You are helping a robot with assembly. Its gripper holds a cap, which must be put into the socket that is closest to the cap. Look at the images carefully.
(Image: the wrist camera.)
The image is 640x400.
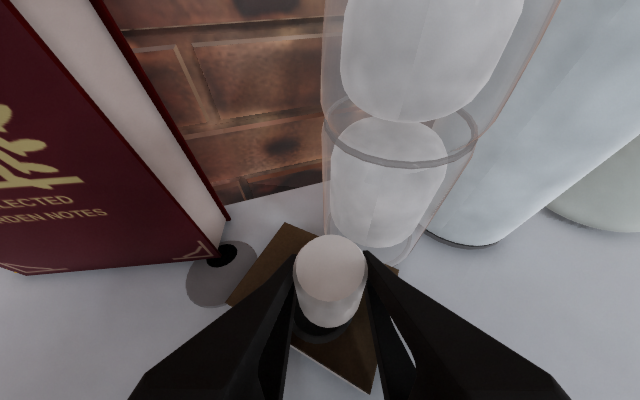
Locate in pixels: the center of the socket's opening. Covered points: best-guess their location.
(319, 297)
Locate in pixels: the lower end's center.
(329, 289)
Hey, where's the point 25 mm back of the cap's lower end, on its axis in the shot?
(330, 268)
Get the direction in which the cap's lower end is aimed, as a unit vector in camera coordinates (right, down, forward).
[0.02, 0.72, 0.69]
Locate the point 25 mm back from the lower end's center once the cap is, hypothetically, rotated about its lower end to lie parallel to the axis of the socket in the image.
(330, 272)
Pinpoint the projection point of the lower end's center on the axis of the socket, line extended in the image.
(319, 292)
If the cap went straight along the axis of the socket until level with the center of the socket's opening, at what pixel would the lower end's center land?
(329, 295)
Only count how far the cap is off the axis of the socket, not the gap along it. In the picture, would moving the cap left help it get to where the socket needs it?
Yes
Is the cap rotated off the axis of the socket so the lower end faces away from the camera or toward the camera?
toward
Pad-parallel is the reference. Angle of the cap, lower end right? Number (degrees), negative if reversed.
0
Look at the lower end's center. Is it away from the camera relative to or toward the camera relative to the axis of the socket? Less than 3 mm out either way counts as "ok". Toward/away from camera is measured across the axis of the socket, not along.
ok
